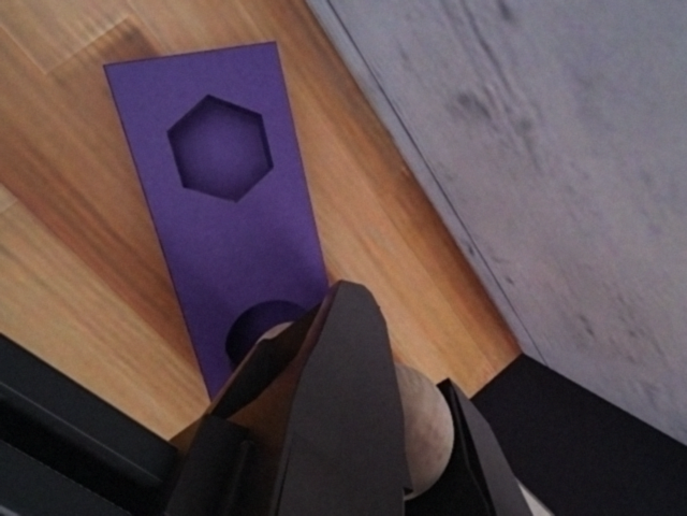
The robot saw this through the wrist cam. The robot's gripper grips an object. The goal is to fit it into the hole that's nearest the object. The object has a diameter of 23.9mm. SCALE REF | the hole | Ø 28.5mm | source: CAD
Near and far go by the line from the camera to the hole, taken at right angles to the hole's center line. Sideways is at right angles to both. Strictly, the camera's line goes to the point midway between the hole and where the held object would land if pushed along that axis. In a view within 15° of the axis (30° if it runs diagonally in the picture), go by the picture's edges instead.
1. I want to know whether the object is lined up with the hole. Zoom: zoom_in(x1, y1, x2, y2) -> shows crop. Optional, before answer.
zoom_in(130, 156, 490, 516)
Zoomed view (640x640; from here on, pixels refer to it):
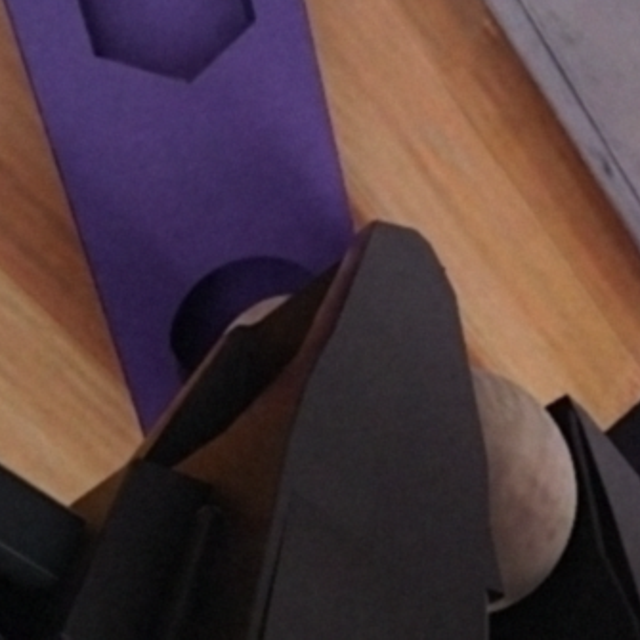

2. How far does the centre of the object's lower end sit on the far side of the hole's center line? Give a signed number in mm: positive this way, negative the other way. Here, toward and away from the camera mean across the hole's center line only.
-1

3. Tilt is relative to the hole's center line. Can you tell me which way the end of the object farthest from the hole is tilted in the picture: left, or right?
Right

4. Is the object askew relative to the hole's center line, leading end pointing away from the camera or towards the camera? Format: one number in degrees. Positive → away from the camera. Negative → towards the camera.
10
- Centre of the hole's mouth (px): (256, 337)
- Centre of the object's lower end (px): (288, 375)
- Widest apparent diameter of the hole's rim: 173 px
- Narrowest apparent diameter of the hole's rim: 154 px
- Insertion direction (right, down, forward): [-0.32, -0.20, 0.93]
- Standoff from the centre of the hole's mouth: 18 mm
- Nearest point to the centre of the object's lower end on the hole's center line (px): (278, 384)
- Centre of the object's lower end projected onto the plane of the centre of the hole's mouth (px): (265, 329)
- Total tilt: 15°
